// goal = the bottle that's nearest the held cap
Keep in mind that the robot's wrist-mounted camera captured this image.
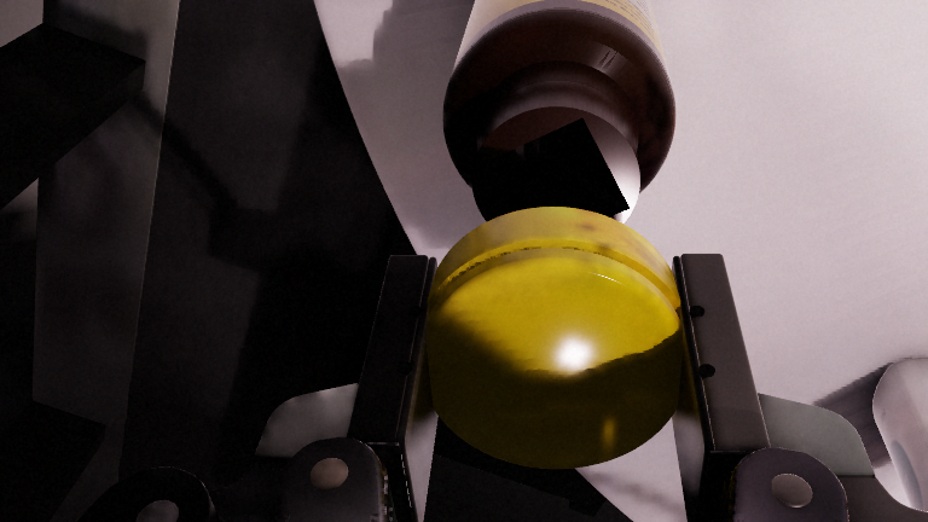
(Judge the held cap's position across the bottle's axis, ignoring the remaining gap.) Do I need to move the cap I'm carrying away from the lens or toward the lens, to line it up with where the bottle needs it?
I need to move it toward the lens.
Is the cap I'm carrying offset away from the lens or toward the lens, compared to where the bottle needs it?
It's offset away from the lens.
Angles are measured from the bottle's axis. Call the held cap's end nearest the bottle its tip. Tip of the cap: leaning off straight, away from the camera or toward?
Away
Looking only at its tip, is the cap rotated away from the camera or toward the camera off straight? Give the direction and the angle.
Away from the camera, 2°
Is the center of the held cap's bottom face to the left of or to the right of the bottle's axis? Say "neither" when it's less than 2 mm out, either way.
neither
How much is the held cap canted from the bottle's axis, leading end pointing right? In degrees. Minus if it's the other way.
-1
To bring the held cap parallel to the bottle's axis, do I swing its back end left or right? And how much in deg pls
Left, 1 deg
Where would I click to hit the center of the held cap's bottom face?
(552, 317)
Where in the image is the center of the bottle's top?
(554, 184)
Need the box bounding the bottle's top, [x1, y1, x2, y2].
[471, 106, 639, 253]
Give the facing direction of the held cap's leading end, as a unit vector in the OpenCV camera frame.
[0.09, -0.53, 0.84]
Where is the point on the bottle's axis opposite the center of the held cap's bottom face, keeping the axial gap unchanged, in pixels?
(550, 291)
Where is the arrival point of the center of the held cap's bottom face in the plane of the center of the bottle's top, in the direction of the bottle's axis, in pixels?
(556, 207)
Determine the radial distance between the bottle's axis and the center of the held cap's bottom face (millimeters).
5 mm
